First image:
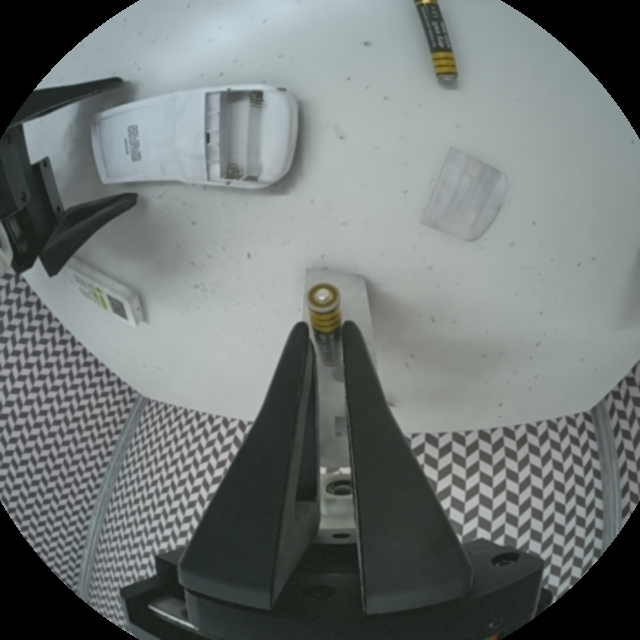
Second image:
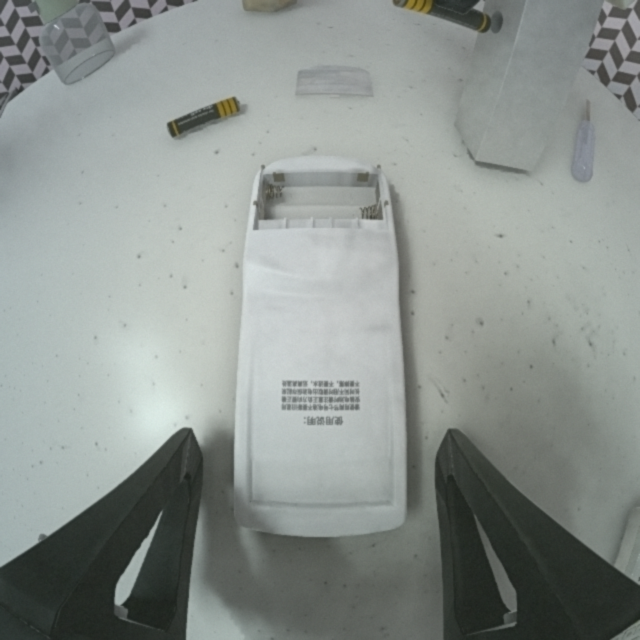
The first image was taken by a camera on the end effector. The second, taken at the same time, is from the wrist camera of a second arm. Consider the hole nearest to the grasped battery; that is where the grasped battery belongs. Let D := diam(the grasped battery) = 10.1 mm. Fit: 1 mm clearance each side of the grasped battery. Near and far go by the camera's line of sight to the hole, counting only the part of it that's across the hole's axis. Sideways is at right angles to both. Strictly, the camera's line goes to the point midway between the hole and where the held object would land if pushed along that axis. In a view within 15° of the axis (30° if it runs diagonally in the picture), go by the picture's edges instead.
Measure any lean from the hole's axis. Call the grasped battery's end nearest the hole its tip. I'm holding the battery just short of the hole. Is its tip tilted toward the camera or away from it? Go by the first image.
Away from the camera.
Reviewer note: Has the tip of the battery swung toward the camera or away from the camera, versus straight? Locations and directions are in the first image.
The tip has swung 12° away from the camera.
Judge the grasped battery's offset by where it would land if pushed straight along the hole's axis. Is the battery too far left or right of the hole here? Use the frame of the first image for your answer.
left
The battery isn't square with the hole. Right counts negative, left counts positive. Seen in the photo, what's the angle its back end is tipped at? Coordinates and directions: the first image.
9°
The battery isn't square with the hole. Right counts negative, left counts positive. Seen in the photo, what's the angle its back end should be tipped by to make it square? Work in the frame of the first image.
-9°
